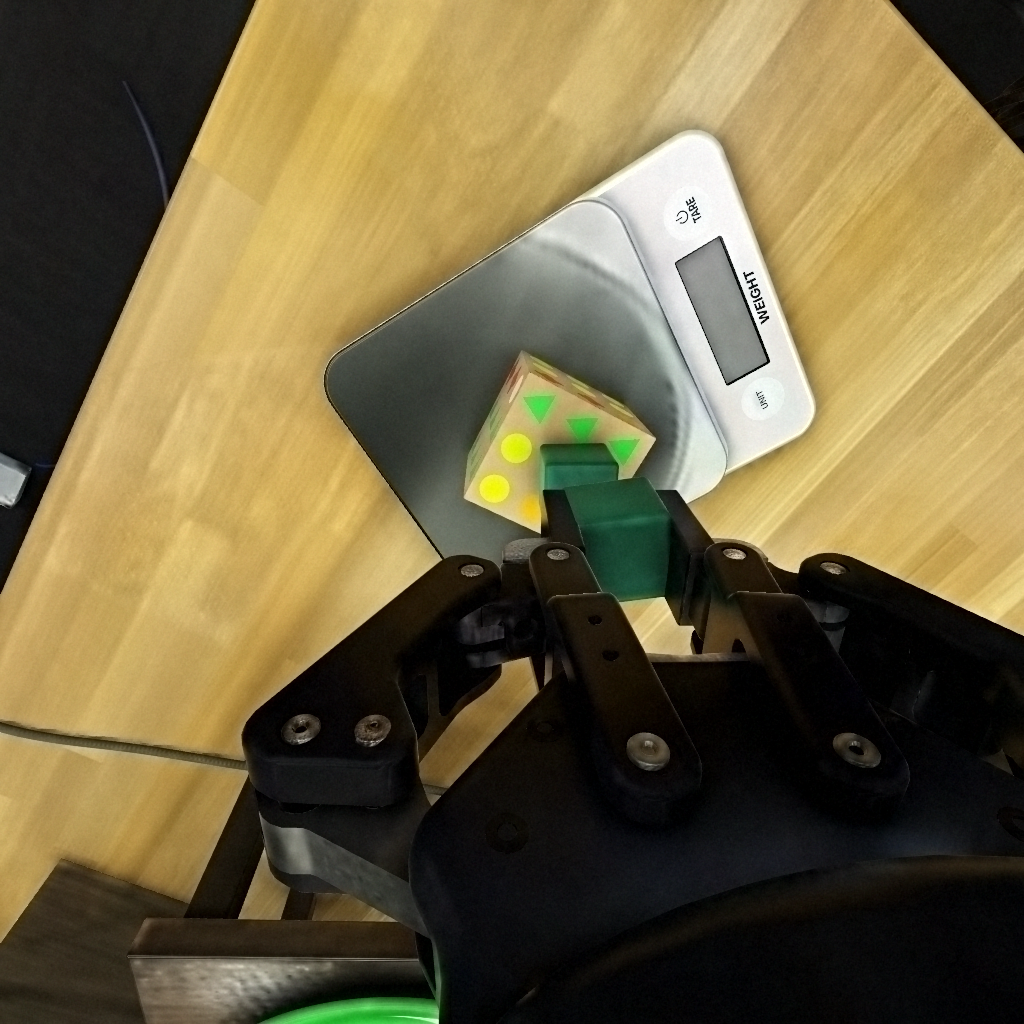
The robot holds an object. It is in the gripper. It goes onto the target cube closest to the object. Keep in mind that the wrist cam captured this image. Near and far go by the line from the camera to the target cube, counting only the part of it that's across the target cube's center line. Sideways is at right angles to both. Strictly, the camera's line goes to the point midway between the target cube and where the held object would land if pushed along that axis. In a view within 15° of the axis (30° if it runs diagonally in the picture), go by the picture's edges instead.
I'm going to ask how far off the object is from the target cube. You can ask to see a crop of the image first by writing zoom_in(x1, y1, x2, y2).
zoom_in(490, 340, 740, 590)
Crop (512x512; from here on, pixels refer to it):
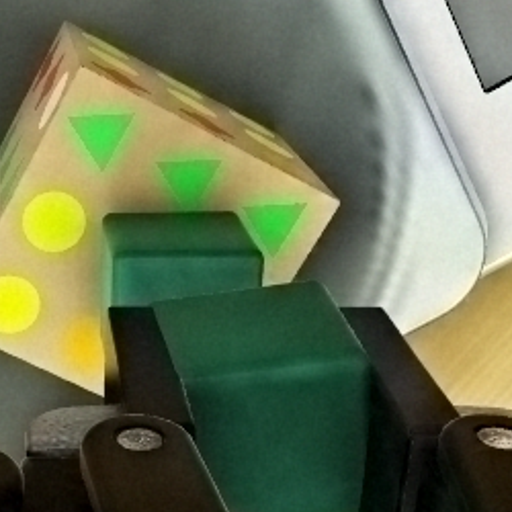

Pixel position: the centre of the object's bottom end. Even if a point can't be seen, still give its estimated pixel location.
x=237, y=367

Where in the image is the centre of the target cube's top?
x=186, y=325

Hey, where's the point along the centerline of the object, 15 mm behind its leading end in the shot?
x=256, y=417

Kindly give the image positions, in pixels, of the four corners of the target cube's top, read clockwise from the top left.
x=114, y=255, x=265, y=253, x=255, y=391, x=111, y=393

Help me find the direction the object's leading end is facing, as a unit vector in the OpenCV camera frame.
[-0.02, -0.43, 0.90]

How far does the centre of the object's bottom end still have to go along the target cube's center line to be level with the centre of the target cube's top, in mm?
31 mm

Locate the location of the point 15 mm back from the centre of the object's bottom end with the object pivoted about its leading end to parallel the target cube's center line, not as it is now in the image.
x=258, y=413

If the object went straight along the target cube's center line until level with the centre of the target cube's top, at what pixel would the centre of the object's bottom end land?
x=204, y=292

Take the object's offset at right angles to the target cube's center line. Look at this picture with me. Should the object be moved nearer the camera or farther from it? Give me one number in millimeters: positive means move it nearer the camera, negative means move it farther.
-4 mm

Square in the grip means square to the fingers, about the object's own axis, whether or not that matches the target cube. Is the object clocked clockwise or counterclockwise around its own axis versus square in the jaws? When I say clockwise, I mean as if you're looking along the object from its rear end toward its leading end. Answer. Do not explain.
Counterclockwise

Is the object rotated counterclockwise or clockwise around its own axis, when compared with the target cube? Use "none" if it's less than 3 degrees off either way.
Counterclockwise

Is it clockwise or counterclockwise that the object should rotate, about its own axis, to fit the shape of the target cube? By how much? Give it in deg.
Clockwise, 8 degrees

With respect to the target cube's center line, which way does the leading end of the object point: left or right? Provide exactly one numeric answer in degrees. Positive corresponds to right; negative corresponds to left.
1

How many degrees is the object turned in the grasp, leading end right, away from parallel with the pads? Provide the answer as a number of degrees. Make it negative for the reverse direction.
0
